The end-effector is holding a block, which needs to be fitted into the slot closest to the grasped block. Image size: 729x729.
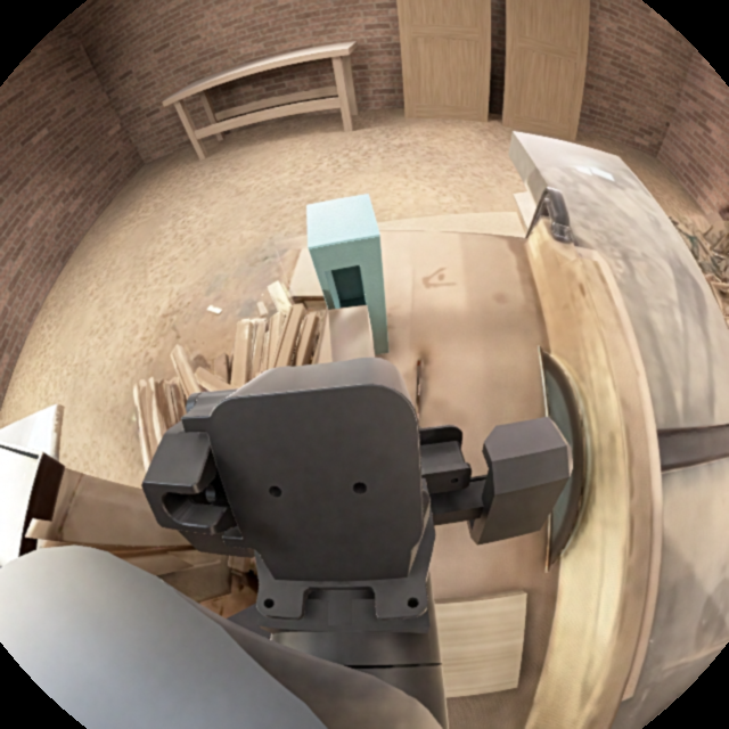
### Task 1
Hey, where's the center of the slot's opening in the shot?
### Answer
(350, 304)
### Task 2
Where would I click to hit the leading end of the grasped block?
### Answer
(353, 324)
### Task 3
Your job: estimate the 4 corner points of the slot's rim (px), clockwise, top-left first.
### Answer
(324, 271), (360, 265), (370, 330), (343, 334)
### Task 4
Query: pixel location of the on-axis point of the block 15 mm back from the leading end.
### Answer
(355, 344)
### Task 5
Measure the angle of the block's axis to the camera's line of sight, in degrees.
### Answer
75
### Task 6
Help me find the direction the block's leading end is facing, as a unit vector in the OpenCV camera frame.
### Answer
[-0.10, -0.99, 0.12]
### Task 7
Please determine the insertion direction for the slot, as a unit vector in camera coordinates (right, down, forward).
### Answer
[-0.14, -0.88, 0.45]
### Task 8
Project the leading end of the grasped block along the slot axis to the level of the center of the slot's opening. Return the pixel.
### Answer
(350, 300)
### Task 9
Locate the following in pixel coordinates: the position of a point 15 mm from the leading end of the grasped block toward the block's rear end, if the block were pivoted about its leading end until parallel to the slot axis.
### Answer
(356, 341)
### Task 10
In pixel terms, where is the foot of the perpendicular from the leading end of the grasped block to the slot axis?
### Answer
(353, 328)
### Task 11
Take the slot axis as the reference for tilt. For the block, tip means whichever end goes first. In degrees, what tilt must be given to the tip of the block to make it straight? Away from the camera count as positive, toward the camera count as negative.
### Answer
+20°
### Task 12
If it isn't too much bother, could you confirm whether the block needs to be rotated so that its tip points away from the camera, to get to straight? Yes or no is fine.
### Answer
Yes
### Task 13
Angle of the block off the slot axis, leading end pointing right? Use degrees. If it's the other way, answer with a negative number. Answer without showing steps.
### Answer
+3
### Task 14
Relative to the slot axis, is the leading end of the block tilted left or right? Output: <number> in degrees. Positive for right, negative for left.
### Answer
+3
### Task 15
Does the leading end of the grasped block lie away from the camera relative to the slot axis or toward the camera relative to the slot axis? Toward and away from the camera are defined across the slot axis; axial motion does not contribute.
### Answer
Toward
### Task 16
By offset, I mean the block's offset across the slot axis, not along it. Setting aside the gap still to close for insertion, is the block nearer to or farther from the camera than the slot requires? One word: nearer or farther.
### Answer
nearer
